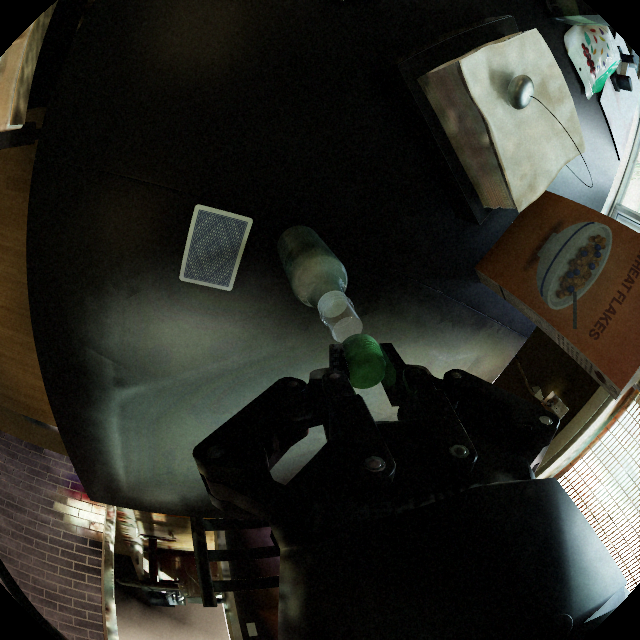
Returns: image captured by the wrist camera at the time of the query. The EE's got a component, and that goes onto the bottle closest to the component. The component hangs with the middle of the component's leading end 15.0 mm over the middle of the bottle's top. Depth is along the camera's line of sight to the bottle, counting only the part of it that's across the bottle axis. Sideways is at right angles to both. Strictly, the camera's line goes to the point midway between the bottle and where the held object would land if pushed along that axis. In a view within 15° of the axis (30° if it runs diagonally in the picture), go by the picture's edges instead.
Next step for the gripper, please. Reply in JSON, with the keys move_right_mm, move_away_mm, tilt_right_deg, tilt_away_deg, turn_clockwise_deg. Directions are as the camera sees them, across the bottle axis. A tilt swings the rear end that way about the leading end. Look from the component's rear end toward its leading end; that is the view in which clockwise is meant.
{"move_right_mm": 0.5, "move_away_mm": -6.6, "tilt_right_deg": 6, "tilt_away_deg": 16, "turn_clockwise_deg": 0}

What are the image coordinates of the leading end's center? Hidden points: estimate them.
(358, 351)

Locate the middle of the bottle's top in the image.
(347, 330)

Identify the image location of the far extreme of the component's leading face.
(366, 366)

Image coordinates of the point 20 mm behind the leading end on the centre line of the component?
(364, 369)

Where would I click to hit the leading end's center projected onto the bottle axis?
(355, 344)

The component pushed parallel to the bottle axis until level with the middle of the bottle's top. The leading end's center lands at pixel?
(350, 336)

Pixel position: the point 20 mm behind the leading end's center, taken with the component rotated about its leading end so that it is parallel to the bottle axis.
(371, 374)
